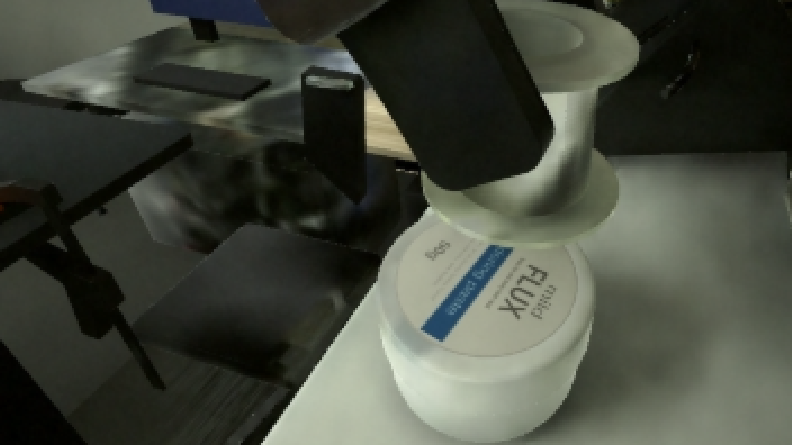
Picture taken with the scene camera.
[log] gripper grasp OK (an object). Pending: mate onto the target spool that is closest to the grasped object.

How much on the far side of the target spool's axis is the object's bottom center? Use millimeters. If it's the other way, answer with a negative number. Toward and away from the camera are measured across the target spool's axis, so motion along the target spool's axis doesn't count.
-1.3
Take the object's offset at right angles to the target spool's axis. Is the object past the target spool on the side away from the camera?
No
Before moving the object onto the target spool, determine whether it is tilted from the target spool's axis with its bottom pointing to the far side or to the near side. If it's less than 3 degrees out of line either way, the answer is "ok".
ok
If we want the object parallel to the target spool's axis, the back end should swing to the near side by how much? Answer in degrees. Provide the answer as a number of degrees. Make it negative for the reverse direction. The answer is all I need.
0
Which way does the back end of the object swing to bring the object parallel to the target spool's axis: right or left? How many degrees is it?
1 degree left
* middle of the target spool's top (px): (486, 272)
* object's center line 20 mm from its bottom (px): (524, 96)
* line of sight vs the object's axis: 54 degrees
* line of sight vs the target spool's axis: 44 degrees
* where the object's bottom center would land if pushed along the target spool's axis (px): (517, 276)
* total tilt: 1 degree
